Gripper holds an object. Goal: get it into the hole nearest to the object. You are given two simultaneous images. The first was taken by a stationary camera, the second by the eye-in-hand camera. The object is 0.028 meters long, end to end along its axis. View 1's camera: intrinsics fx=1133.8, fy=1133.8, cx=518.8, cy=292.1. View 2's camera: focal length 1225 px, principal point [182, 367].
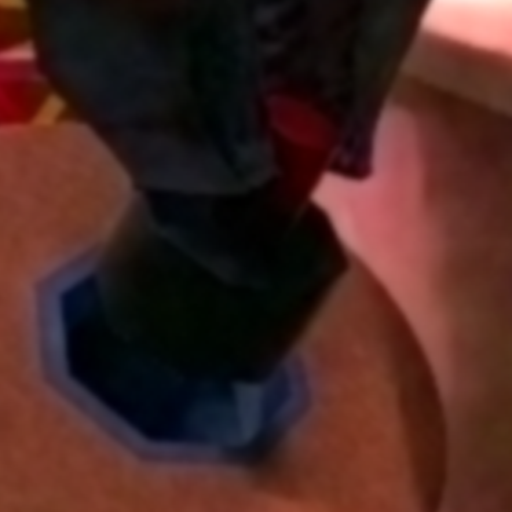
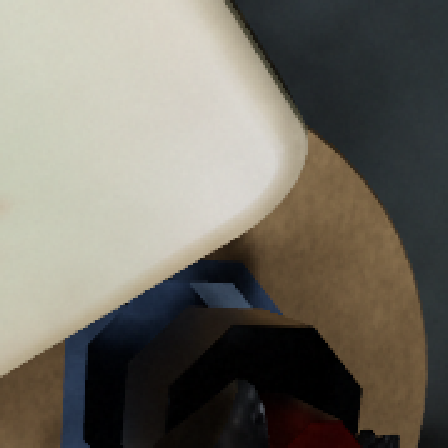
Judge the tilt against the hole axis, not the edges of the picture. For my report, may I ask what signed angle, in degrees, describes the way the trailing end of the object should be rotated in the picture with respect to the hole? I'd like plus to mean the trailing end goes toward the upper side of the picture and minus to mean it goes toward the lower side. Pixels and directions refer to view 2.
+6°
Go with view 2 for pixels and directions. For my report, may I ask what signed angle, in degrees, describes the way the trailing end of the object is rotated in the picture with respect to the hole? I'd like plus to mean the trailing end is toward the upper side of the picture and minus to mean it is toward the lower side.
-6°
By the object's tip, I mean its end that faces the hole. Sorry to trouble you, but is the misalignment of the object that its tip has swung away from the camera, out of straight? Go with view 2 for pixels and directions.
Yes
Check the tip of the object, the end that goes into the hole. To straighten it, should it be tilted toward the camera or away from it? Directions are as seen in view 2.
Toward the camera
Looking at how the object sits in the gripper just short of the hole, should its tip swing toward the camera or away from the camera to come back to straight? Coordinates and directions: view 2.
Its tip should swing 4° toward the camera.
